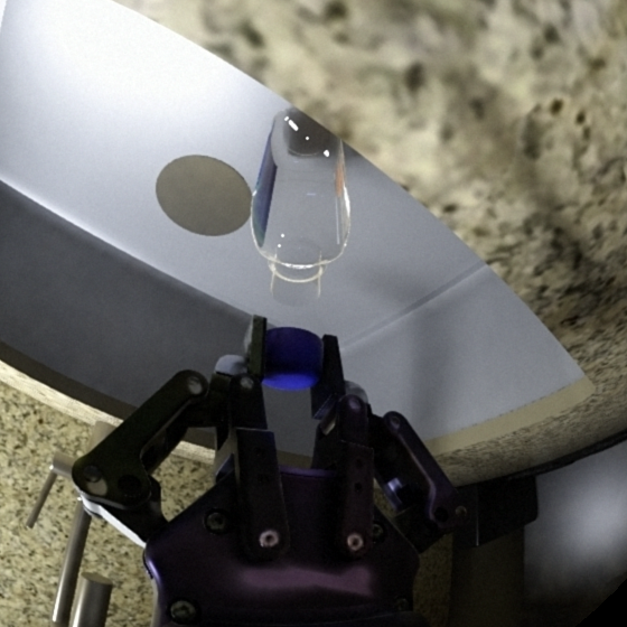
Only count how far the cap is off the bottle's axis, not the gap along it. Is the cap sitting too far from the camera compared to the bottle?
Yes
